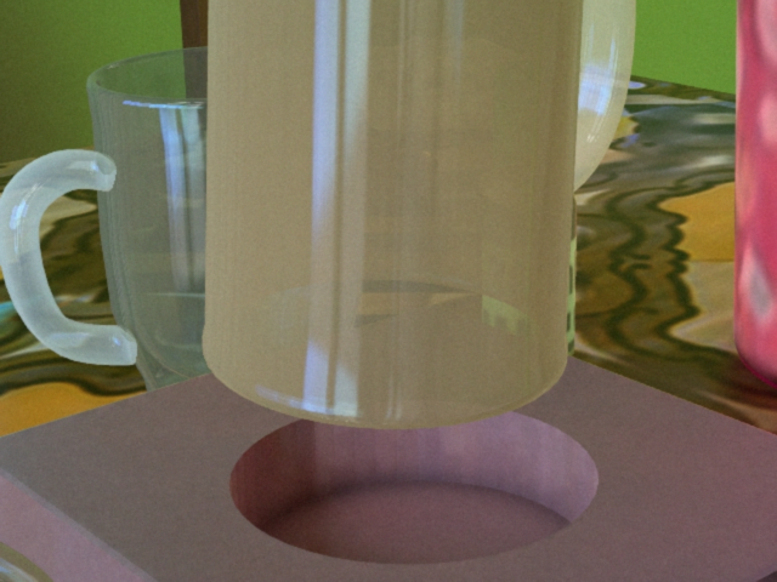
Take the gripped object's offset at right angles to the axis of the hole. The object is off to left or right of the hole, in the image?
Left
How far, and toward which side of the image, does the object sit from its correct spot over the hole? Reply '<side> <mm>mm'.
left 5.6mm
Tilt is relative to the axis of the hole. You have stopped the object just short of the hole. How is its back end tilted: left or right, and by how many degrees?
Right, 3°
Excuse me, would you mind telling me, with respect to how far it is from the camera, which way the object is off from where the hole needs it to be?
Too far from the camera
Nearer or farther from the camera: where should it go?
nearer
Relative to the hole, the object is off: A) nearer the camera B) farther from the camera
B
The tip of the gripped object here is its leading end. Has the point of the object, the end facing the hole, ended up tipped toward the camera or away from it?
Away from it
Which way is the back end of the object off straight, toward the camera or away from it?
Toward the camera, by 3°.
